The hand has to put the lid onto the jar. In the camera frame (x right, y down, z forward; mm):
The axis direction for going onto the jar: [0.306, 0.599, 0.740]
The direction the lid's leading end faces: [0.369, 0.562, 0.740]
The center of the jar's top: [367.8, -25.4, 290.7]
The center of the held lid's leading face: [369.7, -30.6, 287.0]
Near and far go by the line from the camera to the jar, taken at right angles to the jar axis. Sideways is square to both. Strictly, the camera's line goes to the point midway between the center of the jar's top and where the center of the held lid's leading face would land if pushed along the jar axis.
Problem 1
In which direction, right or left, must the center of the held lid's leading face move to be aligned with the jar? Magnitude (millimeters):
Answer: left, 0.8 mm
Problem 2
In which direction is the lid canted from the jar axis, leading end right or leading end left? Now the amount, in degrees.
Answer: right, 1 deg
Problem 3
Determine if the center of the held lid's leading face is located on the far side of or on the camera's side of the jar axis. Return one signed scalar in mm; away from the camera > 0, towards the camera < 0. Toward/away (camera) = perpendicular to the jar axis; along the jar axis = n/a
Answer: 4.0
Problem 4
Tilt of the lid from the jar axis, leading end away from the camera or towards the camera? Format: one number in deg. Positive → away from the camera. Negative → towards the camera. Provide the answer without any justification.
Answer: 4
